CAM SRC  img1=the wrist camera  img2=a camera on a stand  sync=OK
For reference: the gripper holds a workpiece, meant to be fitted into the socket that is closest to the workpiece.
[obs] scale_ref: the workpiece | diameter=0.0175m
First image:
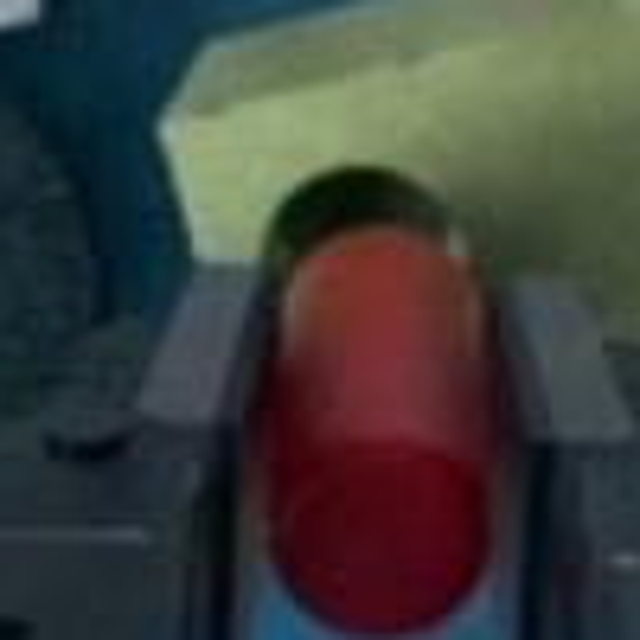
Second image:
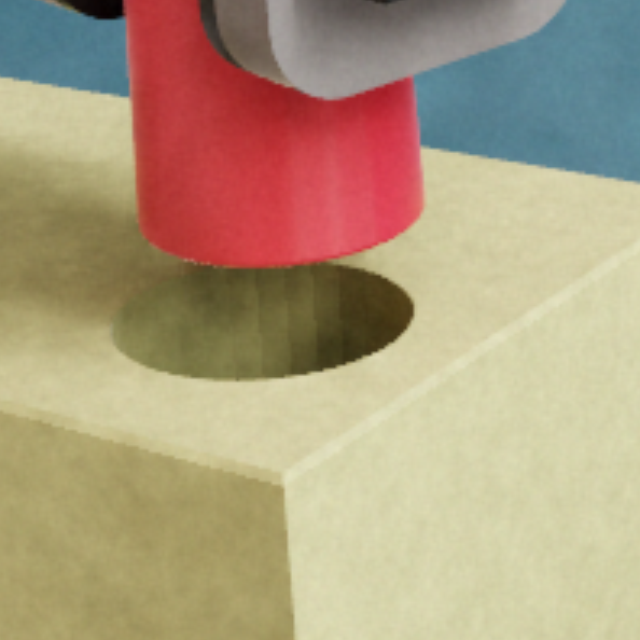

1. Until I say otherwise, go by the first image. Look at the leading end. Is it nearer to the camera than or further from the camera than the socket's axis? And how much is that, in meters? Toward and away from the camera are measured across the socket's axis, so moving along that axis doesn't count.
Further, 0.003 m
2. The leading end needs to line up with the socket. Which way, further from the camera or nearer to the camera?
Nearer
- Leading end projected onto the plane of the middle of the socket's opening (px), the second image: (287, 293)
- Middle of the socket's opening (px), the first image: (361, 265)
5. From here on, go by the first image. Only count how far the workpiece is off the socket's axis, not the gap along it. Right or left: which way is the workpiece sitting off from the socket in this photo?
right
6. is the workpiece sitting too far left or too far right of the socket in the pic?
too far right
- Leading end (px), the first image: (381, 322)
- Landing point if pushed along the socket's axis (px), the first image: (381, 302)
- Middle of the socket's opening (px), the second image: (261, 317)
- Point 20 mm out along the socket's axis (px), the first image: (356, 342)
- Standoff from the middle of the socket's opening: 0.005 m
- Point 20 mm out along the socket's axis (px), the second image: (236, 1)
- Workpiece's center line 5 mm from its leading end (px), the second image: (275, 137)
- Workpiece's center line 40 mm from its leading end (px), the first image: (379, 522)
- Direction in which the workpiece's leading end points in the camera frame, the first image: [0.02, -0.20, 0.98]
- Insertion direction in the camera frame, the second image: [0.10, 0.91, 0.40]
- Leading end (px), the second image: (281, 214)
